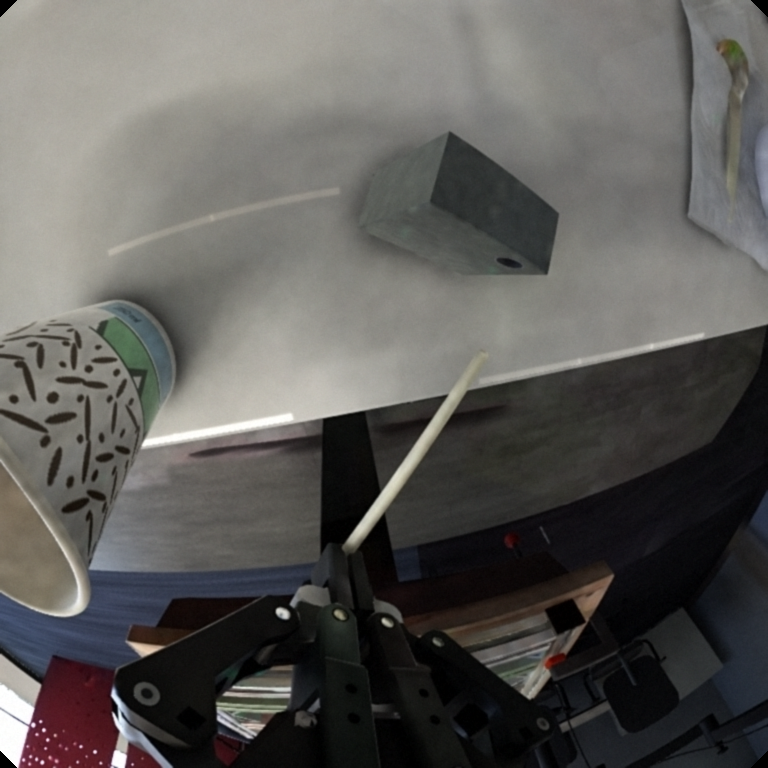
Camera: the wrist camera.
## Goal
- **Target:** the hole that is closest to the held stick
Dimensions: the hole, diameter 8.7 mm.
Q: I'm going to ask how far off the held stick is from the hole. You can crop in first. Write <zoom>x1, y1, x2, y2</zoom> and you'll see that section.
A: <zoom>360, 220, 580, 440</zoom>
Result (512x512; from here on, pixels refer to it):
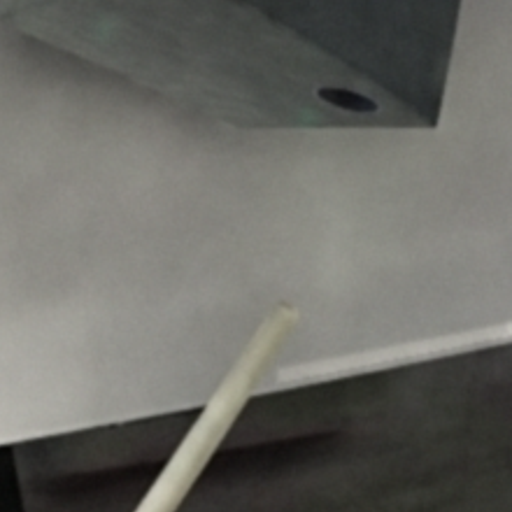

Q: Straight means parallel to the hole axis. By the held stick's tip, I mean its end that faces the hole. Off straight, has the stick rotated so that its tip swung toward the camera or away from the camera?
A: Toward the camera

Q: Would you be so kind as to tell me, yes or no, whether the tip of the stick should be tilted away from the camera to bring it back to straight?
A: Yes

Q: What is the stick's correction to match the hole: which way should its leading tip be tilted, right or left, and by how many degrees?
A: Left, 17.0 degrees

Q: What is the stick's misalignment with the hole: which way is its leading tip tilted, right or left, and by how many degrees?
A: Right, 17.0 degrees

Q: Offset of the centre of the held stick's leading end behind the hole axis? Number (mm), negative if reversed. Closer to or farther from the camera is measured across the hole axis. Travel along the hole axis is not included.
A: 1

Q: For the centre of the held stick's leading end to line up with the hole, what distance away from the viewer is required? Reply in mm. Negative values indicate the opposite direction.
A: -1

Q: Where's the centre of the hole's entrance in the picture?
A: [347, 100]

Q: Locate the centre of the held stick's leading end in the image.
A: [290, 305]

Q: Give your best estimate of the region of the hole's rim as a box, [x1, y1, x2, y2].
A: [316, 87, 378, 112]

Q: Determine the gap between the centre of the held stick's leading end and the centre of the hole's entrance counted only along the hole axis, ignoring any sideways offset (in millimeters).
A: 29

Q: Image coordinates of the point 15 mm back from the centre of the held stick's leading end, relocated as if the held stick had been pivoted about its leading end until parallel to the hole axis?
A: [259, 413]

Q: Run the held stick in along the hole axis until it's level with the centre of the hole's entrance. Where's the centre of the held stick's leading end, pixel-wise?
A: [341, 101]

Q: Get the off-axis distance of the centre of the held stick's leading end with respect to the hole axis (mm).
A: 2
